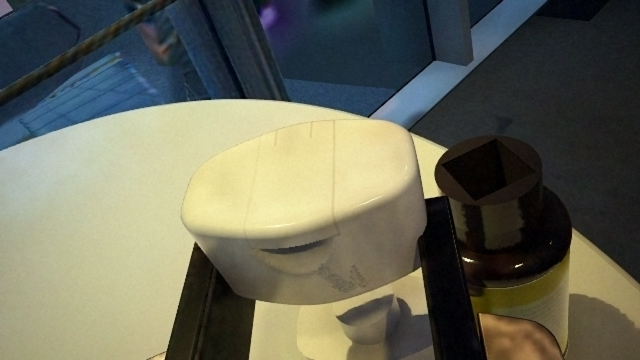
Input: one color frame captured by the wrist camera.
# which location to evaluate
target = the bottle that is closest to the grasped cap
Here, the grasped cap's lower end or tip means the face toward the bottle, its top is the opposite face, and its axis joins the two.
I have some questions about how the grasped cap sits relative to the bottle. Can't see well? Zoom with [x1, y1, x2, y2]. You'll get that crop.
[170, 50, 480, 360]
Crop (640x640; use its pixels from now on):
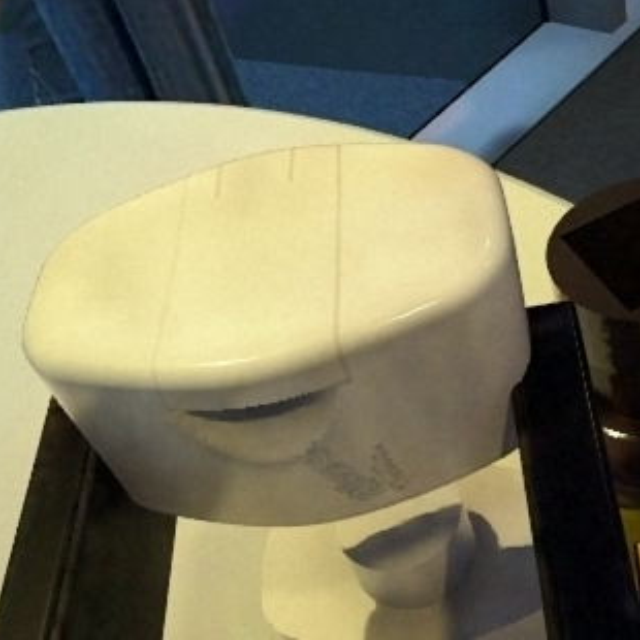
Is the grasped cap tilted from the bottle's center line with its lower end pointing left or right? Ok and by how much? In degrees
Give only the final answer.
1° left
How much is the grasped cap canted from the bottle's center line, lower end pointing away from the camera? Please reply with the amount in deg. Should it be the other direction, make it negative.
2
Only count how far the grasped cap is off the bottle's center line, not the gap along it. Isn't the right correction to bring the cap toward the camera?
No
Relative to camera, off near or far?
Near
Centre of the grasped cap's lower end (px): x=321, y=401
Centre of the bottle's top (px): x=395, y=510
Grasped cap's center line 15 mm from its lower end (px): x=279, y=308
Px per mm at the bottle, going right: 7.3
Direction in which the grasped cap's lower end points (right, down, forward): [0.28, 0.70, 0.66]
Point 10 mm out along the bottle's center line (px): x=376, y=467
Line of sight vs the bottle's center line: 37°
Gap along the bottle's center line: 36 mm
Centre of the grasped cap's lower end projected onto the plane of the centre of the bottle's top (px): x=402, y=576
